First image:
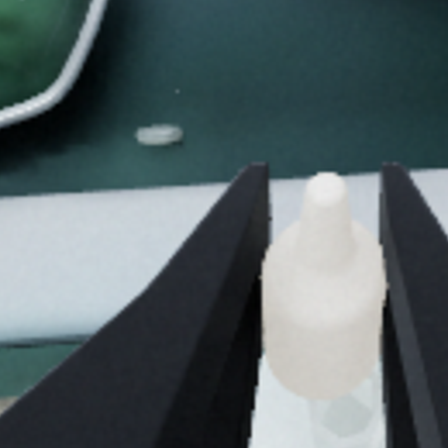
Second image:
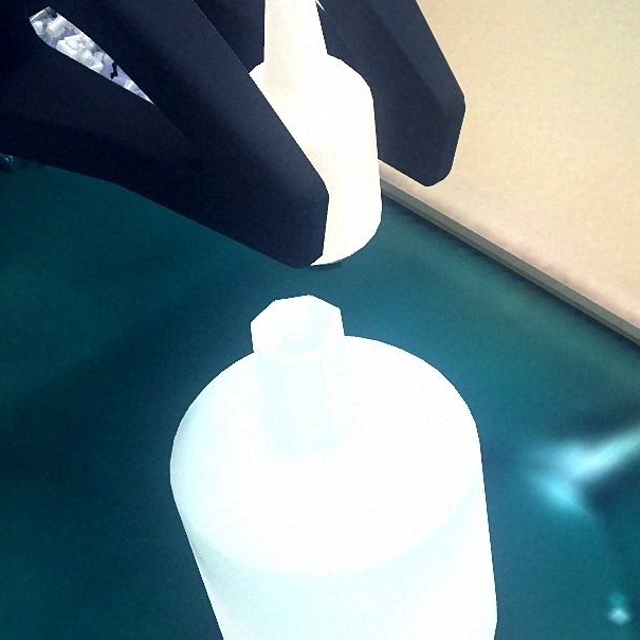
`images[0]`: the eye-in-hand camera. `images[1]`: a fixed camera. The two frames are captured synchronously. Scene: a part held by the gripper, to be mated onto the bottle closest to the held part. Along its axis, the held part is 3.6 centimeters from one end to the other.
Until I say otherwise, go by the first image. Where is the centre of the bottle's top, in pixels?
(346, 402)

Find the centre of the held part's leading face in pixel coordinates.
(323, 336)

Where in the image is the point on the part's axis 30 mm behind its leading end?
(319, 213)

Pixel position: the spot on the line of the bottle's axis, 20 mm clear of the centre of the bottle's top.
(344, 363)

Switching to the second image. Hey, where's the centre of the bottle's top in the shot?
(297, 328)

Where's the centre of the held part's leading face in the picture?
(311, 212)

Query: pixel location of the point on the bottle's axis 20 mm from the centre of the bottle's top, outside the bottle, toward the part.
(277, 217)

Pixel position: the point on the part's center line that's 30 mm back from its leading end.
(300, 24)

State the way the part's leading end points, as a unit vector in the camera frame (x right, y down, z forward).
[0.16, 0.60, 0.78]

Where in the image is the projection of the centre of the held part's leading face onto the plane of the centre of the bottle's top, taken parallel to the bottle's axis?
(329, 329)

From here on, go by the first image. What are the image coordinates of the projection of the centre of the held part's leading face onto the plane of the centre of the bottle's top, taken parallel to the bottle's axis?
(328, 379)

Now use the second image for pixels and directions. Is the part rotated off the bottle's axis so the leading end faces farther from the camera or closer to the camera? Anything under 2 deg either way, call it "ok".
Farther

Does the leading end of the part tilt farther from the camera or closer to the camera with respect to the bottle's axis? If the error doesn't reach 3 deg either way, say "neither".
Farther

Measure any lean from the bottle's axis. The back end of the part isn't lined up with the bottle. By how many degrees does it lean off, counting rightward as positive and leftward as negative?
+4°

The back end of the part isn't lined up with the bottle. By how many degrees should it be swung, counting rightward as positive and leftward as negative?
-4°

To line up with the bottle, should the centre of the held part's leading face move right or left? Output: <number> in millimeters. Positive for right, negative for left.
-4.3

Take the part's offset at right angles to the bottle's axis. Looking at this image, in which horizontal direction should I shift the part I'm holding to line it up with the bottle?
To the left.

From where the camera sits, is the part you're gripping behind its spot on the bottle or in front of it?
In front

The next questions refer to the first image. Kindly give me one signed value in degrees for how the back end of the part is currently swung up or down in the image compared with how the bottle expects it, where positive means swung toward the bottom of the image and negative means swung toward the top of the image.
-8°

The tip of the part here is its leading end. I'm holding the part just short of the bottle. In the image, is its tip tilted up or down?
Down
